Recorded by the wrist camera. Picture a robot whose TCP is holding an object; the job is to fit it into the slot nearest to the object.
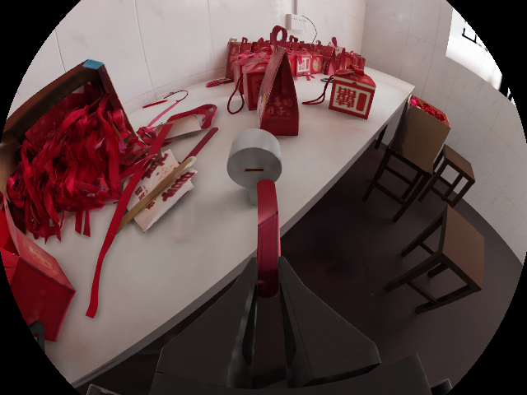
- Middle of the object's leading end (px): (266, 179)
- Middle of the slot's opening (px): (254, 170)
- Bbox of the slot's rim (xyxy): [244, 168, 263, 171]
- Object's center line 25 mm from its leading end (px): (266, 202)
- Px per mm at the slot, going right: 1.1
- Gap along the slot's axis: 12 mm
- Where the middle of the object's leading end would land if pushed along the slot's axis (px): (266, 170)
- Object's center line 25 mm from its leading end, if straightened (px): (266, 202)

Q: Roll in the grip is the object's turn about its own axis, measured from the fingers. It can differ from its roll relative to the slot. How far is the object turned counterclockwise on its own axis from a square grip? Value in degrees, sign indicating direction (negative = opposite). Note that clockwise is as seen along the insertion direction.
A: -1

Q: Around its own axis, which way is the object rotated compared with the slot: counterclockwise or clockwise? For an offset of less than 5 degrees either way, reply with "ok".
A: ok

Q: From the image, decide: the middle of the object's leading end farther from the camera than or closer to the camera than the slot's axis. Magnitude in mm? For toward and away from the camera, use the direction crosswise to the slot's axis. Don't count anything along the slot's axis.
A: 1 mm farther

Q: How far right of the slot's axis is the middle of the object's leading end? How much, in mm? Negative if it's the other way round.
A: 11
